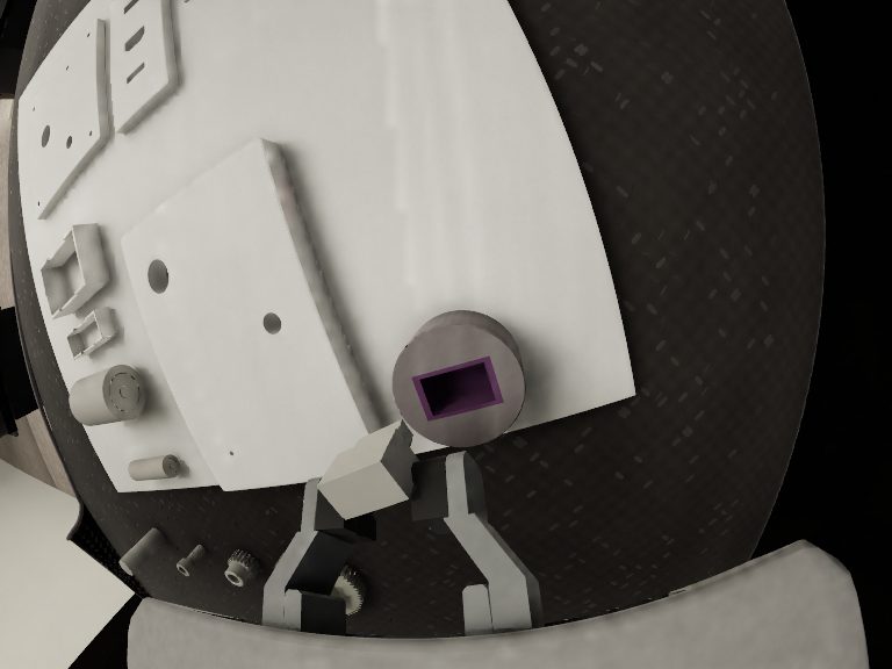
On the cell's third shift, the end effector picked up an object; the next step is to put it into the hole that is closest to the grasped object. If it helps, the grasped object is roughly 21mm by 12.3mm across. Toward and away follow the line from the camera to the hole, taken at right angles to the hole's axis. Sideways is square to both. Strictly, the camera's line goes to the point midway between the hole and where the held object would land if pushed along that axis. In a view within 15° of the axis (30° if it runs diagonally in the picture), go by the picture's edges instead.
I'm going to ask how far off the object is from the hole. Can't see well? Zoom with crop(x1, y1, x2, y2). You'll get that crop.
crop(310, 280, 560, 530)
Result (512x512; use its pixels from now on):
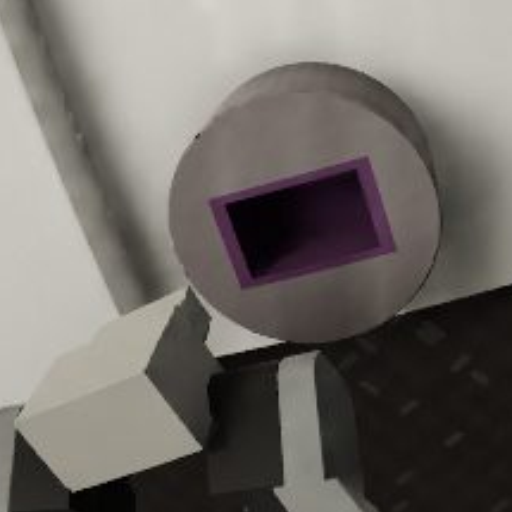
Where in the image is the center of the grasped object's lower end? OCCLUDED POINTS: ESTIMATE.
(158, 328)
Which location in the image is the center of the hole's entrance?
(302, 226)
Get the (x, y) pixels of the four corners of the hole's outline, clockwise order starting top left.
(224, 204), (356, 168), (380, 247), (252, 279)
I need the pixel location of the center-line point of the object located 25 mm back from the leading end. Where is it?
(106, 433)
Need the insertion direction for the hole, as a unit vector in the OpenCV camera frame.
[0.12, -0.25, 0.96]
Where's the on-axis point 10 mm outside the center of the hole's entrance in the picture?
(296, 250)
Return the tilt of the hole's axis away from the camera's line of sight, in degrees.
24°
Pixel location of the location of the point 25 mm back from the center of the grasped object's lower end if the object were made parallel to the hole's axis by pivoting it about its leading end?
(105, 429)
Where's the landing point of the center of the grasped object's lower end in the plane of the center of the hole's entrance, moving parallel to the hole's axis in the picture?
(197, 252)
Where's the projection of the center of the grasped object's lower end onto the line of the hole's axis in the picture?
(283, 300)
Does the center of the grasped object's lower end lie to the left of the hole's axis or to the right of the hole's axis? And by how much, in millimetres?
left, 15 mm
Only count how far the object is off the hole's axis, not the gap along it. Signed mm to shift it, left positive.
-15 mm
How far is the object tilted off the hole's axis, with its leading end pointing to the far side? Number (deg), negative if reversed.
-1
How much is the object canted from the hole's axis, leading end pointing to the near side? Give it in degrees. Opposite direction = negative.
1
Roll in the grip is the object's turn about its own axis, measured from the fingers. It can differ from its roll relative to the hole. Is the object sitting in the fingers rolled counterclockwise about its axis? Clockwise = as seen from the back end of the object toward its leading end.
yes
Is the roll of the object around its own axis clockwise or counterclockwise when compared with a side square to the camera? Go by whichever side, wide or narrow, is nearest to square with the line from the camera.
clockwise
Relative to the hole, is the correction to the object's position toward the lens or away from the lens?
Toward the lens
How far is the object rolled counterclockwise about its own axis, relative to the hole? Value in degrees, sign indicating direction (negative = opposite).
12
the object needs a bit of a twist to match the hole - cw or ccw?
cw
